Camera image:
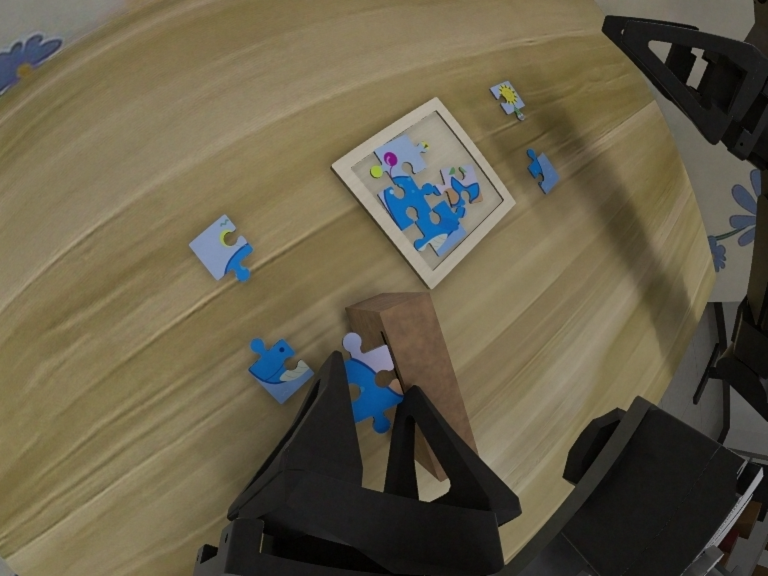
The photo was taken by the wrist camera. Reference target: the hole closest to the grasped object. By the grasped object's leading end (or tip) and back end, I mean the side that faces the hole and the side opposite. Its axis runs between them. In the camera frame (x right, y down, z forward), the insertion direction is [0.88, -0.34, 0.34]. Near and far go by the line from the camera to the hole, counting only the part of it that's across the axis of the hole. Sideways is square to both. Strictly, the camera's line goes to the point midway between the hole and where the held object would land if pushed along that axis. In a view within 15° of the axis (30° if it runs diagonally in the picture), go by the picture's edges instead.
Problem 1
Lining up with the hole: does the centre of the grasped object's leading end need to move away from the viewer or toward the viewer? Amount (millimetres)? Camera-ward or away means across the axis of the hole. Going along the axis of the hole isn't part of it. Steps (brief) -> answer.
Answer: Leading end at (395, 372), hole at (398, 380)
Gap along the axis ≈ 2.9 mm
Pushed straight in, it lands at (400, 370)
Its miss has a component of 5.9 px toward the viewer
Scale that way ≈ 0.58 px/mm
Offset = 5.9 / 0.58 = 10.2 mm
So: away, 10.2 mm
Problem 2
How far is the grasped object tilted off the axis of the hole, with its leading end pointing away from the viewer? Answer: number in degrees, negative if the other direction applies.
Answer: 1
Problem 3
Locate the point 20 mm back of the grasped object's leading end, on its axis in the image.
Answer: (357, 389)
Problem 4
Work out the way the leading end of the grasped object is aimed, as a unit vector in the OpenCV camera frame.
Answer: [0.88, -0.32, 0.35]
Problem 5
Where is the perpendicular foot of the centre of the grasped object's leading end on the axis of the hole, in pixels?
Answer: (393, 382)
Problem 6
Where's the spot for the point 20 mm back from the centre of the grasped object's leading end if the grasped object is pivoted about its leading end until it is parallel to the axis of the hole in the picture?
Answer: (357, 390)
